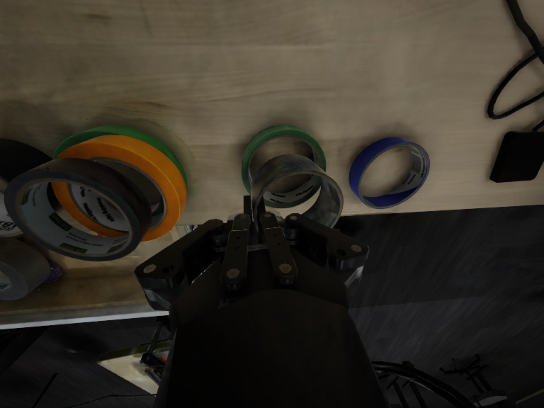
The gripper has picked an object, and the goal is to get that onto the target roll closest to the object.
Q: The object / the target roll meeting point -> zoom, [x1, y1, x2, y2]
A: [190, 110, 370, 290]
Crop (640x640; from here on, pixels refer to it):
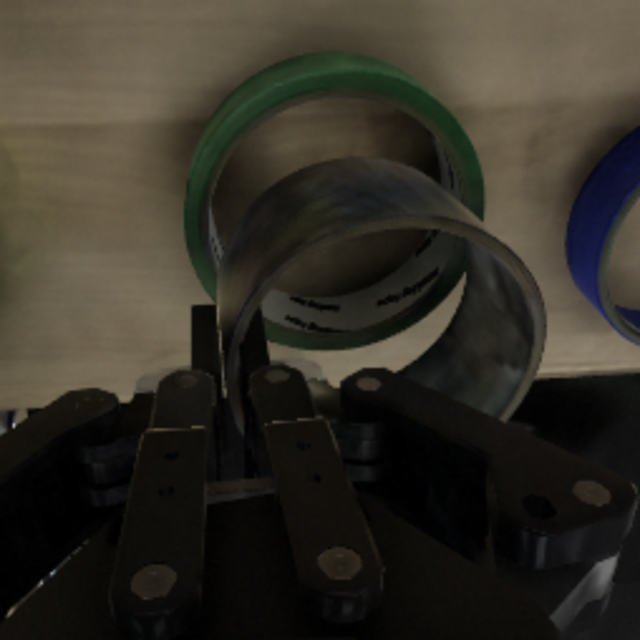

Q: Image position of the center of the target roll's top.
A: [336, 227]

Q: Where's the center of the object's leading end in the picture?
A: [345, 284]

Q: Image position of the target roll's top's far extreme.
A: [374, 345]

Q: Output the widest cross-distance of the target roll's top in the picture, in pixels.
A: 307 px

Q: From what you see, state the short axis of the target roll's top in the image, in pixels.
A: 277 px

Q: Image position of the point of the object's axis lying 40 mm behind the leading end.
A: [377, 351]

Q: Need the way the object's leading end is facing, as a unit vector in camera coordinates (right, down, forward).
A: [-0.14, -0.49, 0.86]

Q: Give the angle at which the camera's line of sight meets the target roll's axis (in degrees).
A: 25°

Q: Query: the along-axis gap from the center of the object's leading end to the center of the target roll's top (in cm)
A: 0.67 cm

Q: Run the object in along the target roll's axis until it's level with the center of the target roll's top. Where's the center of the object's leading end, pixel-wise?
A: [342, 274]

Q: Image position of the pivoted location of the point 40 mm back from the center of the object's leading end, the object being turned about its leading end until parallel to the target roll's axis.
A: [368, 357]

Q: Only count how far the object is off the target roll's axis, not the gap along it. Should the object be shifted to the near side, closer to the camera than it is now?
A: Yes

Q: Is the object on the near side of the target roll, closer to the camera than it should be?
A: No

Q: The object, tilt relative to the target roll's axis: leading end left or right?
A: left

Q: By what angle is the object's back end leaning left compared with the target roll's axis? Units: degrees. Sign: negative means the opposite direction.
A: -4
